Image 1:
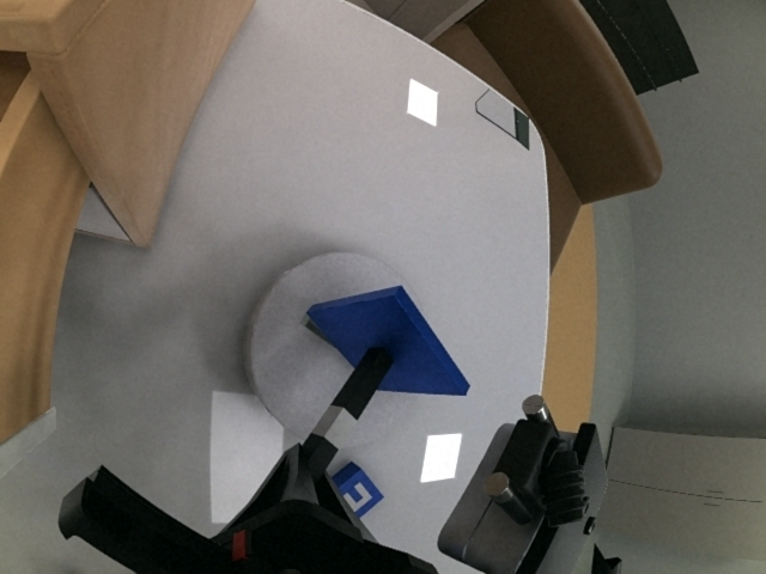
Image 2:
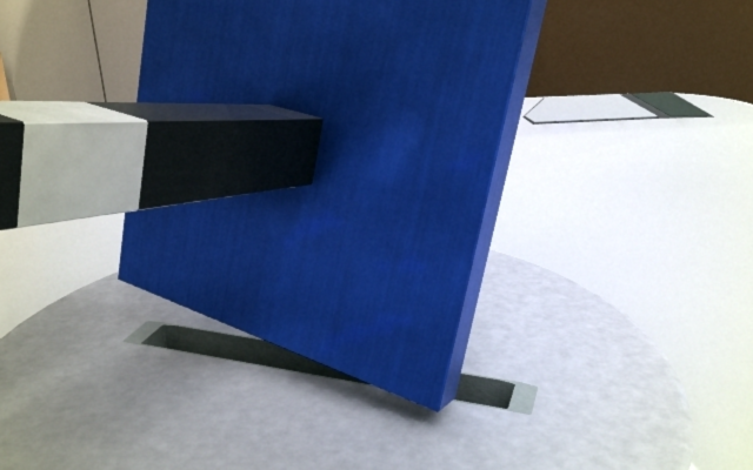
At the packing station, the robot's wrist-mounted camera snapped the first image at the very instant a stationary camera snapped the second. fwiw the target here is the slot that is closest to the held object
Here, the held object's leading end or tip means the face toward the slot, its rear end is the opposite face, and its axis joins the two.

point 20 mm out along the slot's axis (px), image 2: (314, 271)
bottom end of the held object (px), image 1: (344, 350)

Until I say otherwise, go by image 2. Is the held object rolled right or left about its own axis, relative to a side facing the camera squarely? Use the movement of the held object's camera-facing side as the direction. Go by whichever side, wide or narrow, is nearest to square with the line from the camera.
left

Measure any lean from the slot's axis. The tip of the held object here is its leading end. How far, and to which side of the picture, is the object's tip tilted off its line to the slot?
12° to the left

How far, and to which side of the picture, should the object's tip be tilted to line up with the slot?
12° to the right
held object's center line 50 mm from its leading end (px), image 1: (400, 348)
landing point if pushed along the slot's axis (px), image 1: (340, 349)

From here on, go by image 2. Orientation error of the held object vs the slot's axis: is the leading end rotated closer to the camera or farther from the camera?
closer
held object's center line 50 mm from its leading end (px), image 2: (313, 78)
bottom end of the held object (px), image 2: (271, 334)
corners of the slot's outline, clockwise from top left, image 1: (312, 314), (394, 373), (388, 383), (304, 326)
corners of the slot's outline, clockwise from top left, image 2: (140, 343), (164, 323), (515, 382), (507, 409)
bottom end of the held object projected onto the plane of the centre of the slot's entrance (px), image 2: (273, 364)
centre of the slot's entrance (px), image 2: (319, 362)
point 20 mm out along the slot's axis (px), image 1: (365, 354)
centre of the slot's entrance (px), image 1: (352, 351)

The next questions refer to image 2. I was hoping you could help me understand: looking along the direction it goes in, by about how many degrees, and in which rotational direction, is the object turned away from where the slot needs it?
11° clockwise

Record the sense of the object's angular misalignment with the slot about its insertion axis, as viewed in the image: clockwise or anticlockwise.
clockwise
